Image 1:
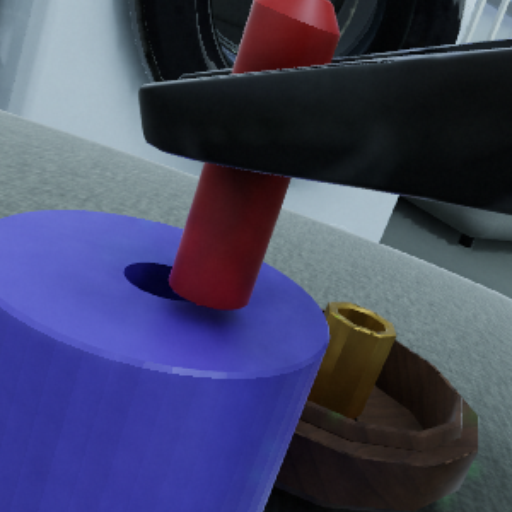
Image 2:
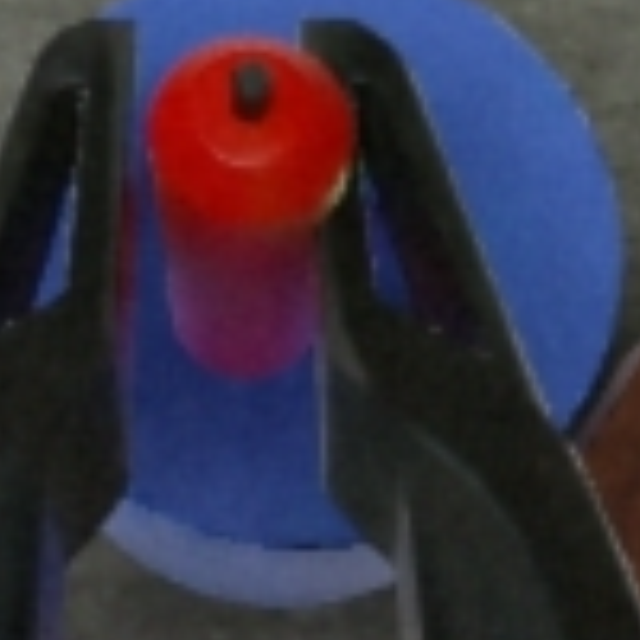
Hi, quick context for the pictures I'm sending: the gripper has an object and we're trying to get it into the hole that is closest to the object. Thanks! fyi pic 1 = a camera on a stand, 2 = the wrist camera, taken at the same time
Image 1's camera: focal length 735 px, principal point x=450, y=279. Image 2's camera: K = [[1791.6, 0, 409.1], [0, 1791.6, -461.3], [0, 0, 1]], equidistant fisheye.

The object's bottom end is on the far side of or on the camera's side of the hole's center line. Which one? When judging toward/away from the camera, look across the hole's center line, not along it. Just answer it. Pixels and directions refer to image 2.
camera's side
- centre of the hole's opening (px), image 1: x=167, y=281
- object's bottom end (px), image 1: x=209, y=292
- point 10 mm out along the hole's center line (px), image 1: x=189, y=211
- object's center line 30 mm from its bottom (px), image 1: x=283, y=60
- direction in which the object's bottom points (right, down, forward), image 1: [-0.38, 0.88, 0.28]
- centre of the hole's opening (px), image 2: x=305, y=233
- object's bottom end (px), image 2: x=246, y=308
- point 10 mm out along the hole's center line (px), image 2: x=313, y=189
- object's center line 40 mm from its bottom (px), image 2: x=251, y=92
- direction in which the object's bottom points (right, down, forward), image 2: [-0.09, 0.63, 0.77]
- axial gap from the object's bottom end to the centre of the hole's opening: 2.4 mm
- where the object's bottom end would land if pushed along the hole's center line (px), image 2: x=245, y=316
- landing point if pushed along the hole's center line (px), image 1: x=203, y=308
